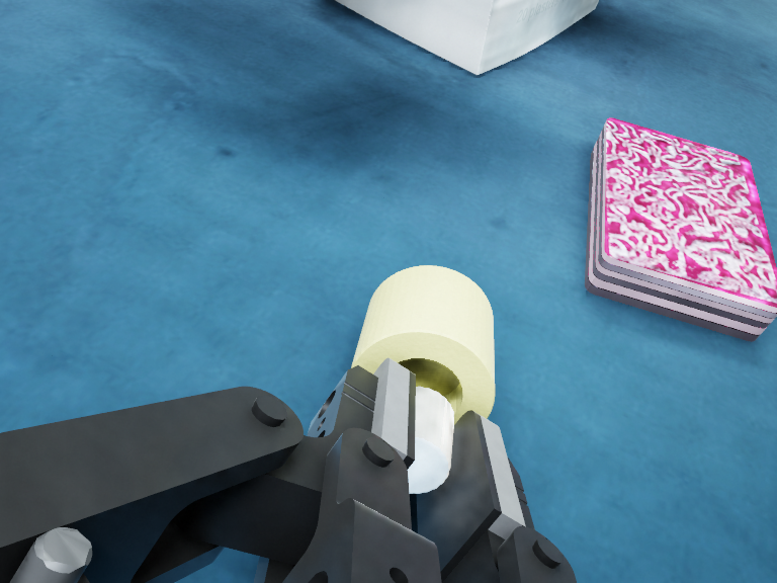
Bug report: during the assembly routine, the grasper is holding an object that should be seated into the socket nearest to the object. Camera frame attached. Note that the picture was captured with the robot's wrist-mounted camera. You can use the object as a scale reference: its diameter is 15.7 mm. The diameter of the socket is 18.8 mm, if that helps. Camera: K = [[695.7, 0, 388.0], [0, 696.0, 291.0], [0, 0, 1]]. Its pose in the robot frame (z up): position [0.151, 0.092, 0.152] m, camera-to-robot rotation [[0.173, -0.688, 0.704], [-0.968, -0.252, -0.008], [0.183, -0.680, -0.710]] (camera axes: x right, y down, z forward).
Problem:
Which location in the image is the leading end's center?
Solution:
(418, 414)
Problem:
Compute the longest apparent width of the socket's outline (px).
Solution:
85 px
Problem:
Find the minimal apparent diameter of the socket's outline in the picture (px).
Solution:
67 px
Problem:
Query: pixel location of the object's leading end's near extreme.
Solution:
(422, 385)
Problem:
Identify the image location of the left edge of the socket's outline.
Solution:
(378, 387)
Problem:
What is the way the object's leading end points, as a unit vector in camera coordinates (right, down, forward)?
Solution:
[0.13, -0.48, 0.87]
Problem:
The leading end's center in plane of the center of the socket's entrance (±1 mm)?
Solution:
no
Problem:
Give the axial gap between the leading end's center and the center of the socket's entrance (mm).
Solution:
4.2 mm
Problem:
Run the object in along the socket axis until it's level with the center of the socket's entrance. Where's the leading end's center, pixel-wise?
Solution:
(419, 402)
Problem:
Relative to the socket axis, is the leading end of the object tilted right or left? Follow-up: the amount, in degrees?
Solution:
right, 1°
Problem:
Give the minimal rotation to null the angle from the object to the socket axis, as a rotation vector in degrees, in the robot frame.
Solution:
[0, 0, 1]
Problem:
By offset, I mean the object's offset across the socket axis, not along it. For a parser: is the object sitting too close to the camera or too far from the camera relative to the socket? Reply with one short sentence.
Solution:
It is too far from the camera.
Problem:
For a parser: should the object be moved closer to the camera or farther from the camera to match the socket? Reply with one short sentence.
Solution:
It should be moved closer to the camera.
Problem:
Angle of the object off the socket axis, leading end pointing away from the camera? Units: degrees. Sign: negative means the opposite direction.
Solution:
0
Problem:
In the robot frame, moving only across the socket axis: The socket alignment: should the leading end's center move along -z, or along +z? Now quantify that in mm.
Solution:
+z, 2.5 mm
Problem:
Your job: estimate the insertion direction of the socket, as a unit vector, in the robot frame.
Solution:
[0.96, 0.00, -0.26]
